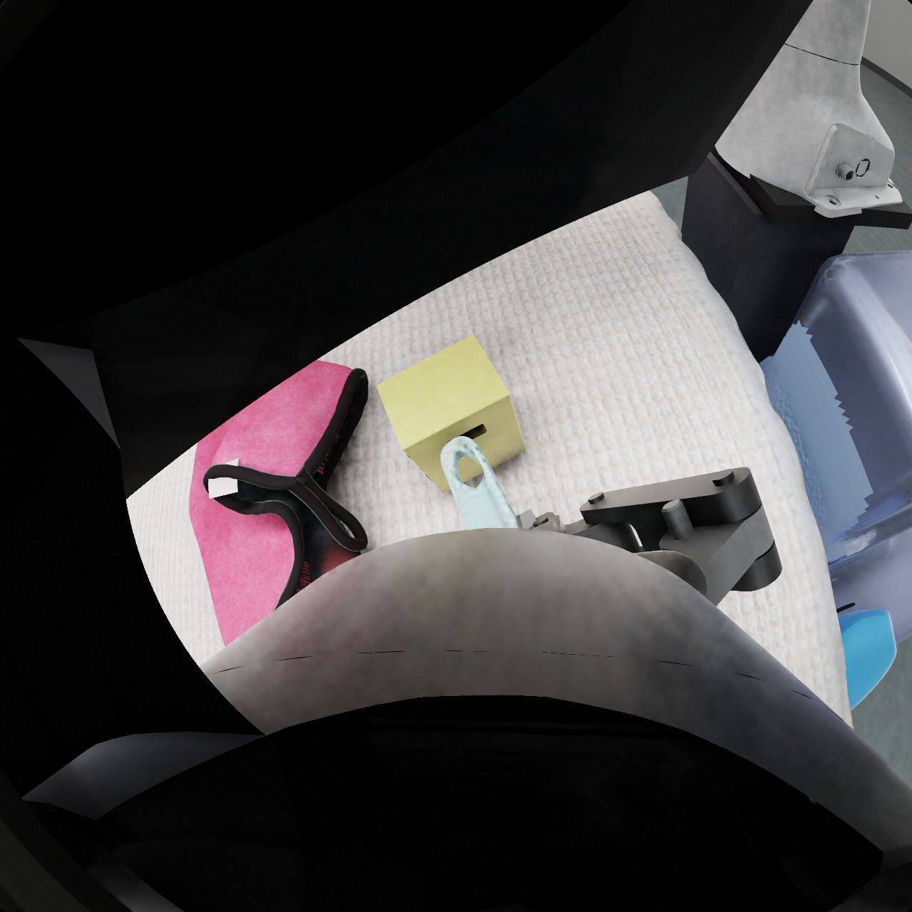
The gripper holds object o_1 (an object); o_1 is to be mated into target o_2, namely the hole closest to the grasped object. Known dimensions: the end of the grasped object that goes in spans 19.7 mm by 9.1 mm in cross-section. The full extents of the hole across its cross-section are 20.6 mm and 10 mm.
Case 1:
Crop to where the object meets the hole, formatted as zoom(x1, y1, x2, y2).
zoom(370, 390, 520, 540)
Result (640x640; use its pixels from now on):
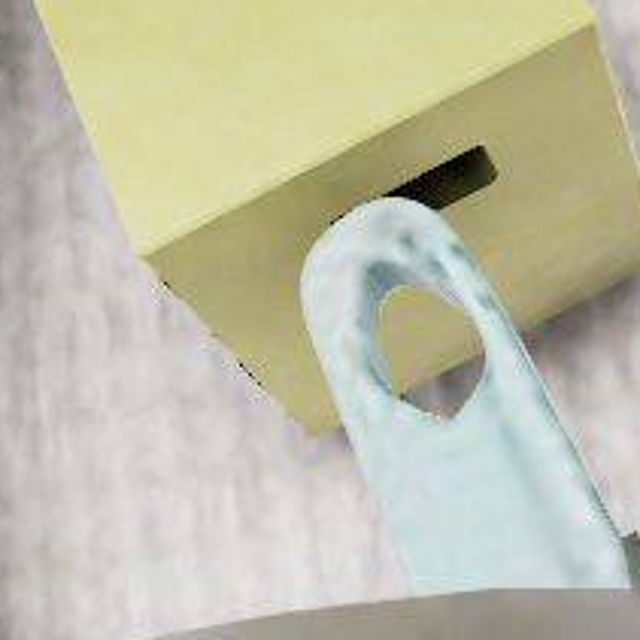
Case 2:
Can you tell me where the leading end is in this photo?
x=362, y=223
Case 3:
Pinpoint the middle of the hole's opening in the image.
x=413, y=201
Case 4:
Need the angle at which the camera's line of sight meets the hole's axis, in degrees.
62
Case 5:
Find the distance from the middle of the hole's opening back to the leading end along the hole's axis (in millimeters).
6
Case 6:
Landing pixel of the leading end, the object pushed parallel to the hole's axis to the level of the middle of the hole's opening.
x=340, y=178
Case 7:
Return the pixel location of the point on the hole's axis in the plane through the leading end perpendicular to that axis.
x=435, y=244
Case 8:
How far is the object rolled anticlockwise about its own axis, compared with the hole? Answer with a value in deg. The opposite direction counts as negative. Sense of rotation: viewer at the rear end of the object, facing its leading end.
3
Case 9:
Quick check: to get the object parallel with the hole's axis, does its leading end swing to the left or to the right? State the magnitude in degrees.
1° left
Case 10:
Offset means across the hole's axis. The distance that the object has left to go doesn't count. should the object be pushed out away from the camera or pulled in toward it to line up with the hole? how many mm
pushed out away from the camera, 12 mm
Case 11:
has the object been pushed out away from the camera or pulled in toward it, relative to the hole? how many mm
pulled in toward the camera, 12 mm
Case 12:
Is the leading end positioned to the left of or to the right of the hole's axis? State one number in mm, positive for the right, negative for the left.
-6
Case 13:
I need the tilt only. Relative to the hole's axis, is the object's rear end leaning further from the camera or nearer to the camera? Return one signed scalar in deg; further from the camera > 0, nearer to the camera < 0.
-1
